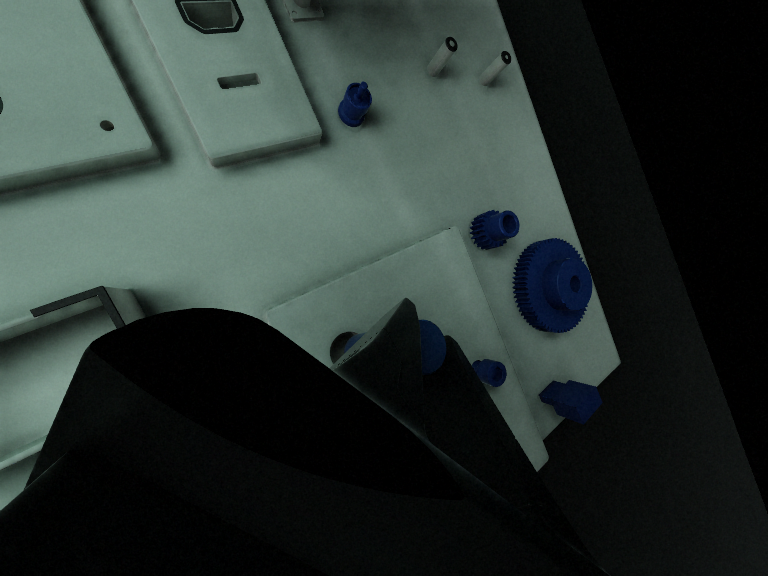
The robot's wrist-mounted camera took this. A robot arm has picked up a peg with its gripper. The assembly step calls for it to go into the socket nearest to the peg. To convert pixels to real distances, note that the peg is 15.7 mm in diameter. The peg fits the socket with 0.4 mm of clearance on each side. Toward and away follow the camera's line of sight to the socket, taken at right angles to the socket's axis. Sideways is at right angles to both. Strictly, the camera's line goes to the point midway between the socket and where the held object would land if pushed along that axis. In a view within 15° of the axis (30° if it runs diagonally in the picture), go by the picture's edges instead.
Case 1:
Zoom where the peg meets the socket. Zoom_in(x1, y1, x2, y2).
zoom_in(310, 290, 450, 430)
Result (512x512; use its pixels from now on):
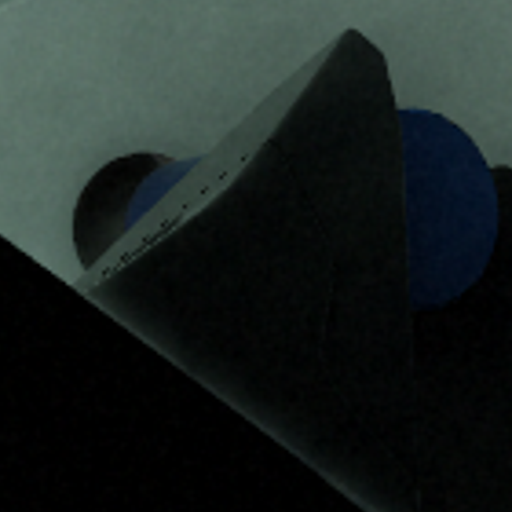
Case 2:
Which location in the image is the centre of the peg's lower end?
(185, 227)
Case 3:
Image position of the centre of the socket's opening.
(142, 223)
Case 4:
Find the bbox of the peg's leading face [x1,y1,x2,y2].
[122, 160, 244, 295]
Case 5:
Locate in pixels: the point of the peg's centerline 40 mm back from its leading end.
(362, 211)
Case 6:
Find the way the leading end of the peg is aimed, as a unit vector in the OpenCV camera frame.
[-0.45, 0.23, 0.86]
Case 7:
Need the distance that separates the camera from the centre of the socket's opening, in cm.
12.9 cm
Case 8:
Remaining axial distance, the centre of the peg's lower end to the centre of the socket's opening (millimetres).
3.3 mm
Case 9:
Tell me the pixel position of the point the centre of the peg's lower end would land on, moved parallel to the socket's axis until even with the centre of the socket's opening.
(176, 223)
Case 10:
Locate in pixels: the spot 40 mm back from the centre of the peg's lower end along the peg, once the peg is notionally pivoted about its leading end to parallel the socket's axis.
(335, 300)
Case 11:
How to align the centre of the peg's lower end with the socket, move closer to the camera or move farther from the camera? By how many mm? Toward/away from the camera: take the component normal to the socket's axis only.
Closer, 3.9 mm
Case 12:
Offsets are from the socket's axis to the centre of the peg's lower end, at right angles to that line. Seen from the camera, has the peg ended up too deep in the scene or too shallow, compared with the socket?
Too deep
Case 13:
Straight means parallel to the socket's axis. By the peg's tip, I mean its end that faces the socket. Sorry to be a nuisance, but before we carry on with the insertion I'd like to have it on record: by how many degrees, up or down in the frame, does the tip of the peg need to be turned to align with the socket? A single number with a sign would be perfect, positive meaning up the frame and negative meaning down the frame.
+11°
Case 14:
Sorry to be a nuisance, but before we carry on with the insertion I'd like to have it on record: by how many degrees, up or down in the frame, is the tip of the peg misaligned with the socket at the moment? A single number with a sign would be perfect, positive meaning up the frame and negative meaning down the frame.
-11°
